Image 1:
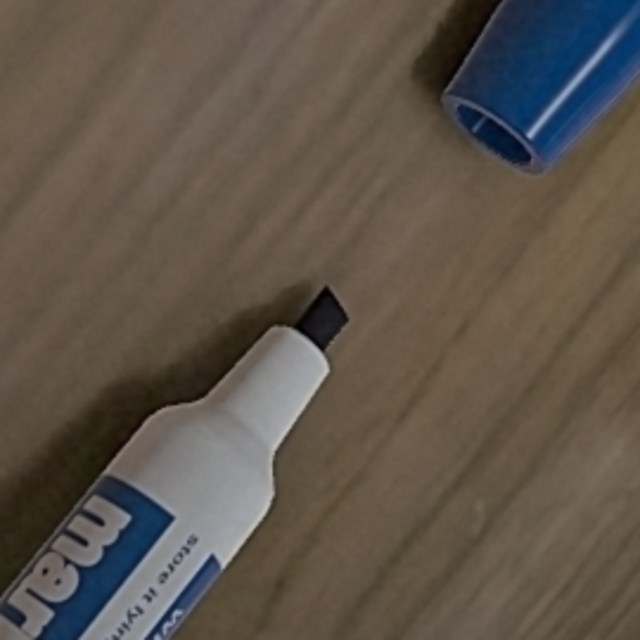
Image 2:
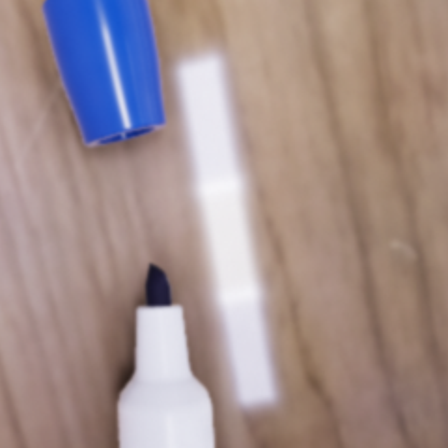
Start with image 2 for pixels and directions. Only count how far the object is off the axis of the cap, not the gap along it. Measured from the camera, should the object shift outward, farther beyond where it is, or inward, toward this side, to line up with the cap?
Inward
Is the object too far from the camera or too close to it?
Too far from the camera, by 4.4 mm.
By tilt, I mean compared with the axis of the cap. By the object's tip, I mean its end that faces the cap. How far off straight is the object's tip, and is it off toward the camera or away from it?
12.9°, away from the camera
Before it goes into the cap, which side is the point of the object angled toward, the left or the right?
It's angled toward the right.
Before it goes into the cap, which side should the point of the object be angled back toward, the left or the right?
It should be angled back toward the left.
